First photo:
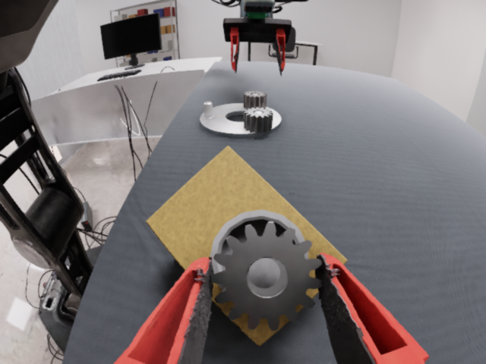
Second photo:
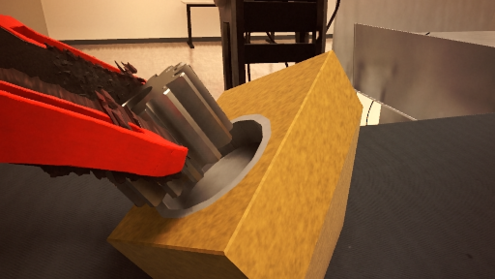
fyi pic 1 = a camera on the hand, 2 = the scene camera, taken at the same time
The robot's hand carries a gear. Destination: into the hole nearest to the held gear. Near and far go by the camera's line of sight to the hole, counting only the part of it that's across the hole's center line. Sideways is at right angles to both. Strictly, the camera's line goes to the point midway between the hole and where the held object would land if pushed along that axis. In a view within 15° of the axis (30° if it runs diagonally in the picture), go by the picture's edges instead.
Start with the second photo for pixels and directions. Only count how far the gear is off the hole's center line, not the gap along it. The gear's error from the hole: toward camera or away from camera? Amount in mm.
Toward camera, 1 mm.
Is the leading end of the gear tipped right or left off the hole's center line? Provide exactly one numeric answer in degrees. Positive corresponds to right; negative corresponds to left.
-1
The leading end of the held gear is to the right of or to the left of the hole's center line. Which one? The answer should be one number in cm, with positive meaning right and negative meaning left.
-0.7
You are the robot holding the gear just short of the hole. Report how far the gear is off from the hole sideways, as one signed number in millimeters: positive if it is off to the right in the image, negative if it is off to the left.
-7 mm
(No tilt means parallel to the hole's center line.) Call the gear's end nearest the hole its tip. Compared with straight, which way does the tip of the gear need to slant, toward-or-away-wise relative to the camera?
Toward the camera
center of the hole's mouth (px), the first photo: (259, 258)
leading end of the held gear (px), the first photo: (264, 273)
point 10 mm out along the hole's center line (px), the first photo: (259, 259)
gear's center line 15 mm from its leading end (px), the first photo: (265, 275)
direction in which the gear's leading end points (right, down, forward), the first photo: [0.05, 0.32, 0.95]
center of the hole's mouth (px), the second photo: (211, 160)
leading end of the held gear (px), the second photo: (182, 159)
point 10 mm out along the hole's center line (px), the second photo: (193, 140)
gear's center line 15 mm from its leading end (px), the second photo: (154, 127)
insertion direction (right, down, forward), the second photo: [0.55, 0.72, 0.42]
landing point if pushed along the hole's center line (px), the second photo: (196, 174)
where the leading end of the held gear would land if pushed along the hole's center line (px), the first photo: (264, 271)
